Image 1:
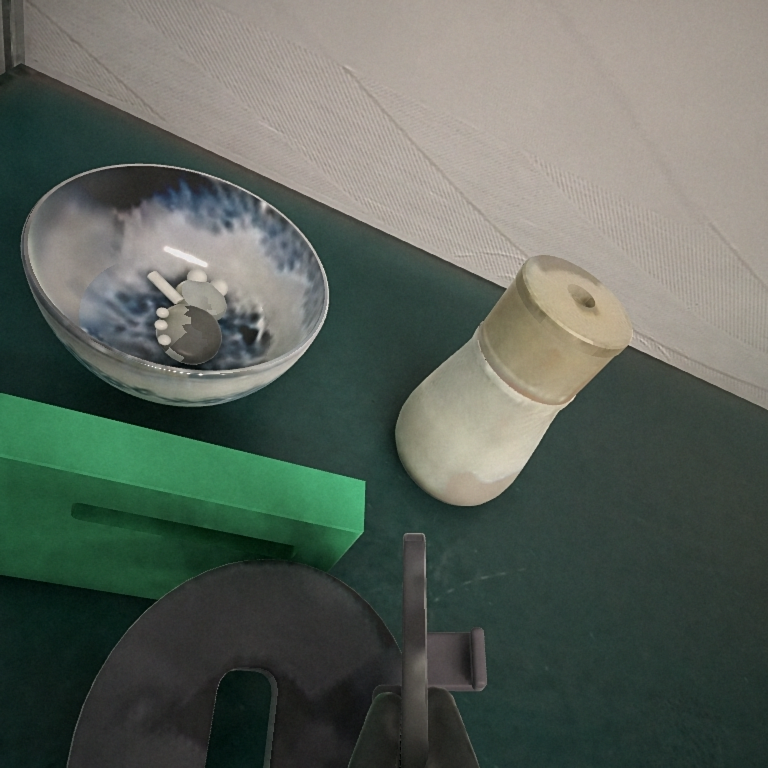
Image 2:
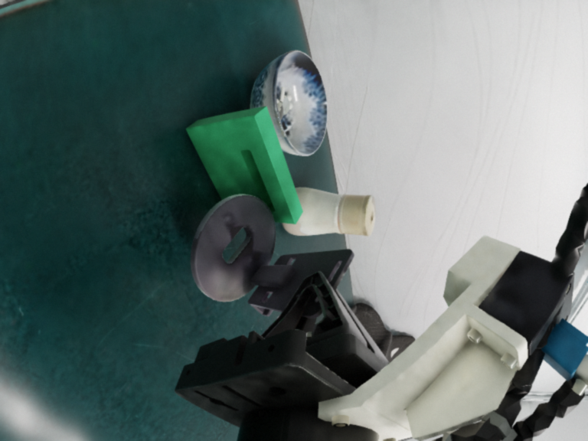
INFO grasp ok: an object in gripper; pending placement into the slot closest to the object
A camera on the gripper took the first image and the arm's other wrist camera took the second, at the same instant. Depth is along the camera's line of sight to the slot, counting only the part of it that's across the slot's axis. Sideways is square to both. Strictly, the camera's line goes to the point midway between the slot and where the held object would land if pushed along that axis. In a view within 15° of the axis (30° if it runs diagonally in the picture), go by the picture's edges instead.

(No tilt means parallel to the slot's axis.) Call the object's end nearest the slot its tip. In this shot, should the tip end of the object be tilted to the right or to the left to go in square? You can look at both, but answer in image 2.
It should be tilted to the left.
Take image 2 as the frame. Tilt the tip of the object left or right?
Left
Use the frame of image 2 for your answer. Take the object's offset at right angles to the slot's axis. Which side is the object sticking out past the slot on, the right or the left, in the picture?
right
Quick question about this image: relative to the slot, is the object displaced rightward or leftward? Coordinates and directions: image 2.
It's displaced rightward.
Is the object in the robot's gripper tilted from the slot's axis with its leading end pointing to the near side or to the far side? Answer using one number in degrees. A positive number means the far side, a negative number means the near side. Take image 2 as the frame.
-8
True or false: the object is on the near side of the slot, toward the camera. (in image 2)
False
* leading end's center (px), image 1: (284, 562)
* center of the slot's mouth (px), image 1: (190, 533)
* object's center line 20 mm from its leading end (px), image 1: (276, 636)
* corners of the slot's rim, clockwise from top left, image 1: (72, 501), (301, 546), (291, 560), (70, 518)
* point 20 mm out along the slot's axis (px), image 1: (172, 604)
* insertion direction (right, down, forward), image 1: [0.01, -0.74, 0.67]
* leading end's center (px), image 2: (269, 211)
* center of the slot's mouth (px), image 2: (258, 182)
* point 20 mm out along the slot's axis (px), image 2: (246, 198)
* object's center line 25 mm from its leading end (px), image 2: (252, 232)
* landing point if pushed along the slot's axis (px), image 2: (271, 208)
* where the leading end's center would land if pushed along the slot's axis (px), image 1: (286, 549)
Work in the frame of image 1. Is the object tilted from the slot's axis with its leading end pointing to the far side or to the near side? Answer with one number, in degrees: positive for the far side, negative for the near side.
-9
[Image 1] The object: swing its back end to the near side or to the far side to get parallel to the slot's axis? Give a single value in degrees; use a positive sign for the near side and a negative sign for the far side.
9
